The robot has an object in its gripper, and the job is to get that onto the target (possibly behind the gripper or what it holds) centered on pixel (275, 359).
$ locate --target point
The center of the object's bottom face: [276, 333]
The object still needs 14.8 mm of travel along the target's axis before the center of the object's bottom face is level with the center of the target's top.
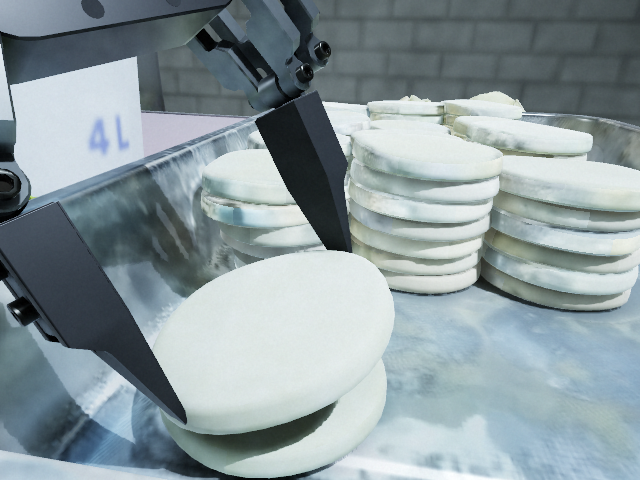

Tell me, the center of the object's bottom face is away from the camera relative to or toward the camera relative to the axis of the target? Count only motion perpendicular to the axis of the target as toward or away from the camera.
toward
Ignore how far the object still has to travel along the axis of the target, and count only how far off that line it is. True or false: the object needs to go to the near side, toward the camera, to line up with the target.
False
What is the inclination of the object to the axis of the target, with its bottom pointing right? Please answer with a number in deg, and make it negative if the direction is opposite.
15.8
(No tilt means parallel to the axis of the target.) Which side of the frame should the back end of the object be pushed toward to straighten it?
Right
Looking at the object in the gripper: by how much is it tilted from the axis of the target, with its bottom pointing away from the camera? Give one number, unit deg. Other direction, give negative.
1.8
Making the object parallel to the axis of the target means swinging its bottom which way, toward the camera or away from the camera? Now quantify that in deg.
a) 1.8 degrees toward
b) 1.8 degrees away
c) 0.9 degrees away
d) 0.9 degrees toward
a
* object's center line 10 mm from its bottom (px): [266, 307]
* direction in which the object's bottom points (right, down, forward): [0.24, 0.87, 0.44]
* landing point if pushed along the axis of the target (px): [276, 370]
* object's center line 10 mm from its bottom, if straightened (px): [275, 305]
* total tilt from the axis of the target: 15.9 degrees
